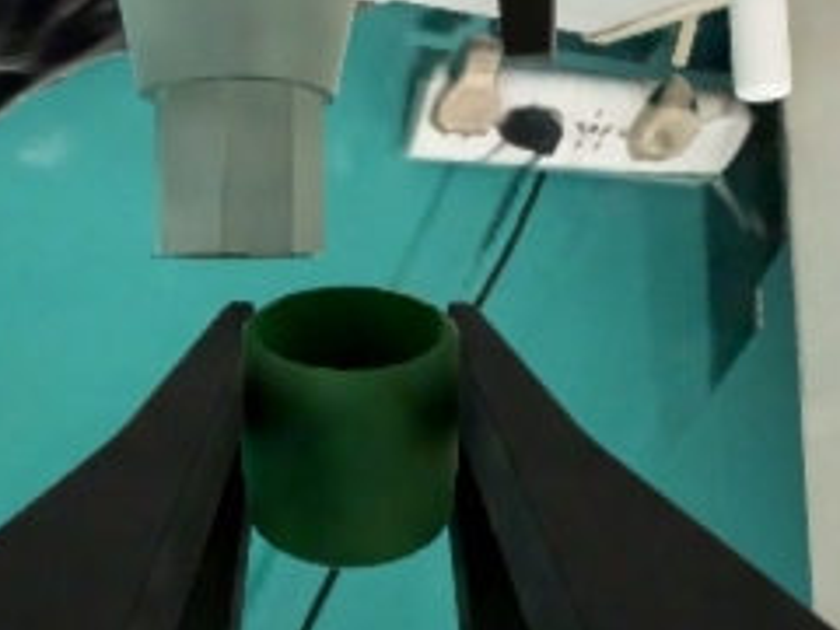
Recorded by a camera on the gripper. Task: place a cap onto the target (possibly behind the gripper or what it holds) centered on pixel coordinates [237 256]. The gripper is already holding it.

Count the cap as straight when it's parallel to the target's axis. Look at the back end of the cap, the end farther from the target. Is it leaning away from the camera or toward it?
Away
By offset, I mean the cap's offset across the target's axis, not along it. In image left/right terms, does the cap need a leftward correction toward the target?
Yes
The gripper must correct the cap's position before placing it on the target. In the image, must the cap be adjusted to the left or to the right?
To the left
